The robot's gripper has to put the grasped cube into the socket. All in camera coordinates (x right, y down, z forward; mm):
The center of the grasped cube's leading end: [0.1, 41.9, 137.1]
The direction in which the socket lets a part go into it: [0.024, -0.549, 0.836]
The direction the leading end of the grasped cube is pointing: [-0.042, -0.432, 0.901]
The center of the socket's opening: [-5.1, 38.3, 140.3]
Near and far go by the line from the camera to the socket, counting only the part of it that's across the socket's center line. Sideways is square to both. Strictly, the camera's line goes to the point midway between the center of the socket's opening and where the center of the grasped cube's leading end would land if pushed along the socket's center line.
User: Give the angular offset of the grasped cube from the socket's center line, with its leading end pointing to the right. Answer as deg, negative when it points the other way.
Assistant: -3

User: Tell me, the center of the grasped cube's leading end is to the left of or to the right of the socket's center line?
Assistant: right

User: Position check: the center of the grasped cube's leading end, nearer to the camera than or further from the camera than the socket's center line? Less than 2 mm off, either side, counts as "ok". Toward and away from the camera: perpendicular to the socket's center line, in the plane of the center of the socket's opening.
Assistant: ok

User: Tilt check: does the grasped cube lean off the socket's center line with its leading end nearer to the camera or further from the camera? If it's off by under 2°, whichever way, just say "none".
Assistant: further
